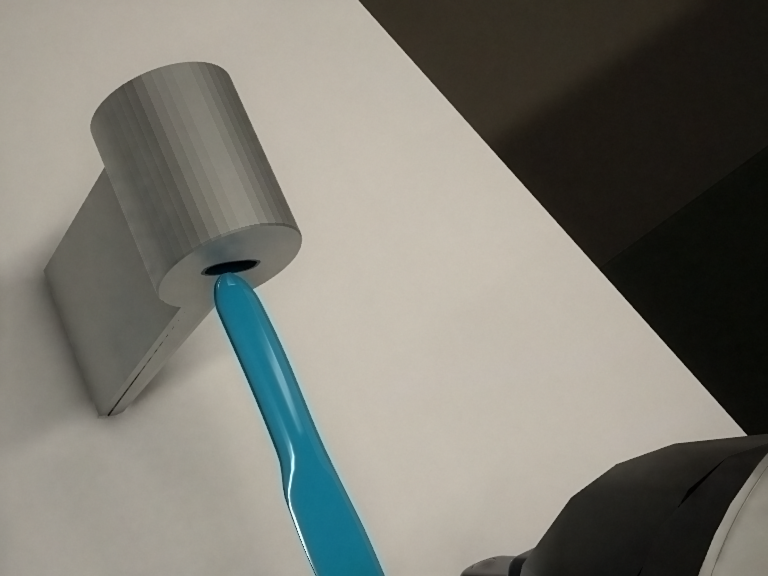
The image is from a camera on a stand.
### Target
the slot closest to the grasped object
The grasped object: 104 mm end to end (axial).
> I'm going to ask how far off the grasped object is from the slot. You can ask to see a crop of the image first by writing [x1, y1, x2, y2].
[100, 220, 350, 470]
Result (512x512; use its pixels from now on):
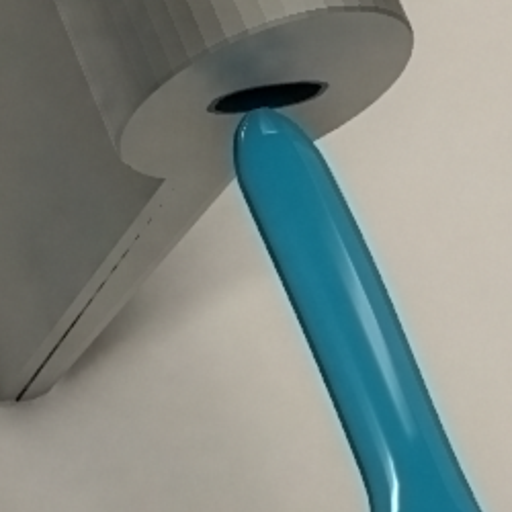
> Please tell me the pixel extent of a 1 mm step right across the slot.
8.9
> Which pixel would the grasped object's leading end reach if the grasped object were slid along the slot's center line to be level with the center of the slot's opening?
(249, 97)
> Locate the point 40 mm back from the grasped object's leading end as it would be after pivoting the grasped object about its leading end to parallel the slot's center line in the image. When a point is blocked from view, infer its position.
(390, 425)
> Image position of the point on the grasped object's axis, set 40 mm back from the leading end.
(395, 434)
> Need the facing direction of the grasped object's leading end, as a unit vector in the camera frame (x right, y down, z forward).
[-0.40, -0.88, 0.23]
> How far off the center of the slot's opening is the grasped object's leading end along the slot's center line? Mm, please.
2.0 mm
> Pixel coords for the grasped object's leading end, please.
(256, 111)
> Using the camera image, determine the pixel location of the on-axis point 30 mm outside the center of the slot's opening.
(367, 328)
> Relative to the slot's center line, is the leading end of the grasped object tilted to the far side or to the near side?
near side
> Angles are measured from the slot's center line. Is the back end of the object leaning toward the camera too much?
No
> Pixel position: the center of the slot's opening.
(268, 97)
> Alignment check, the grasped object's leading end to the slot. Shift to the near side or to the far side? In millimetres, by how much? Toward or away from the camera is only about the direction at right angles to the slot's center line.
far side, 2.2 mm
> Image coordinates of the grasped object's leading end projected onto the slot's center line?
(274, 112)
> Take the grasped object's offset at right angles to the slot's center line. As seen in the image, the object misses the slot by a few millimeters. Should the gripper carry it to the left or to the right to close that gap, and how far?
To the right, 1.9 mm
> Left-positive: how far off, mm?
1.9 mm
